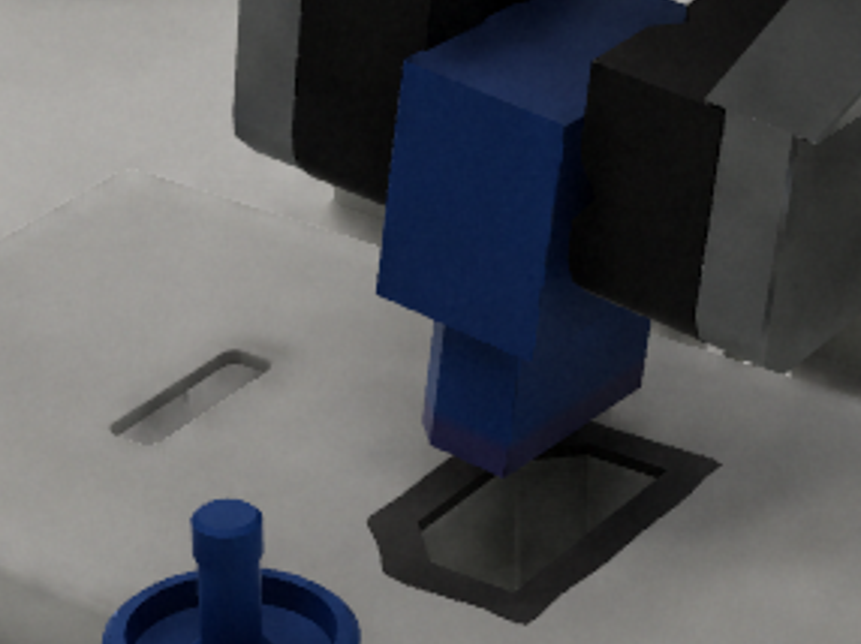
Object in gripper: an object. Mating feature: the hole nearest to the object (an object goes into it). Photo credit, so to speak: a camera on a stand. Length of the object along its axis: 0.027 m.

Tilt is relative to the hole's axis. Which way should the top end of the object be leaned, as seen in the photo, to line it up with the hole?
Left
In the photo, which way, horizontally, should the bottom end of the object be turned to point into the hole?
Right
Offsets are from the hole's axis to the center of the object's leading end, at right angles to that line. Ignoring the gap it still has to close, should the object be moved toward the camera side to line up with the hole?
Yes
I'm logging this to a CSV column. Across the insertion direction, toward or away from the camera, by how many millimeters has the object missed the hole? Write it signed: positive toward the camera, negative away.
-6
